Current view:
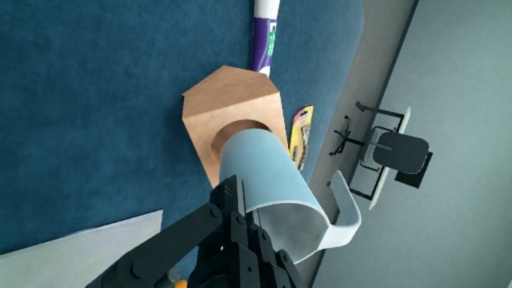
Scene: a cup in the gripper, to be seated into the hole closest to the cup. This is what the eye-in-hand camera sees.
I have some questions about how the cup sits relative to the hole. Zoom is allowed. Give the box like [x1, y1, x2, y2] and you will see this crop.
[170, 70, 380, 280]
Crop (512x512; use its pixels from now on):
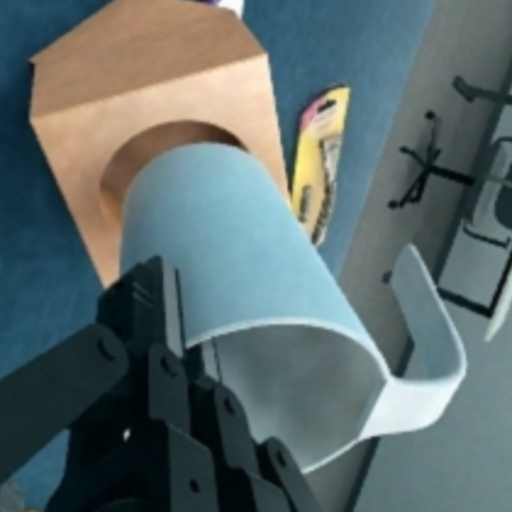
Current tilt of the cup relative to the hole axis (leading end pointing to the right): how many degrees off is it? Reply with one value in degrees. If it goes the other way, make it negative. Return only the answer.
2.1
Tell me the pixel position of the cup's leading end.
[199, 206]
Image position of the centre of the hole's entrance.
[180, 191]
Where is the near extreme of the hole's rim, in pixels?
[159, 124]
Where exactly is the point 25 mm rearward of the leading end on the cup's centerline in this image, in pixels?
[209, 244]
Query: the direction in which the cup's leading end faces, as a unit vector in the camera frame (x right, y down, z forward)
[-0.17, -0.56, 0.81]
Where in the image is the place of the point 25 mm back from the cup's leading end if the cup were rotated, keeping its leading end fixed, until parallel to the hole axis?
[211, 243]
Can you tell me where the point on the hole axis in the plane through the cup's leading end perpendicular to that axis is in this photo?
[185, 208]
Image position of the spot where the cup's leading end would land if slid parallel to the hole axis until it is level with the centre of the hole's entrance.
[193, 189]
